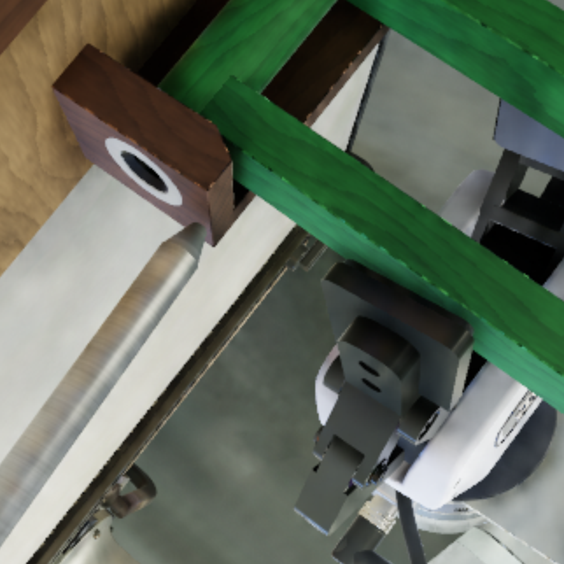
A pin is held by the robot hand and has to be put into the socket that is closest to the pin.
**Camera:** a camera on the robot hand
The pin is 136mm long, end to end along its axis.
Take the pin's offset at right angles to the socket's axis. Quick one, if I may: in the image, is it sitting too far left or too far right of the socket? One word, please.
right
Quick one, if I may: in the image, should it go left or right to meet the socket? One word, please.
left
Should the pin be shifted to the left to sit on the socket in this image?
Yes
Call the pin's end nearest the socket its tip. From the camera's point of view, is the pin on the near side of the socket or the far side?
The near side.
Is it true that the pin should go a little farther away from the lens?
Yes
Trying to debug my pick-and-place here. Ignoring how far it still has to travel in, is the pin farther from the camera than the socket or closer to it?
Closer
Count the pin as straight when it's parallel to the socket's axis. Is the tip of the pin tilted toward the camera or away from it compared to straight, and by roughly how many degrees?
Away from the camera, 10.6°
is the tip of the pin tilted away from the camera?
yes
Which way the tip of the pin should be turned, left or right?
It should be turned to the right.
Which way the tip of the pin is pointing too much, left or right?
It points too much to the left.
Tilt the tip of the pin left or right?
Right
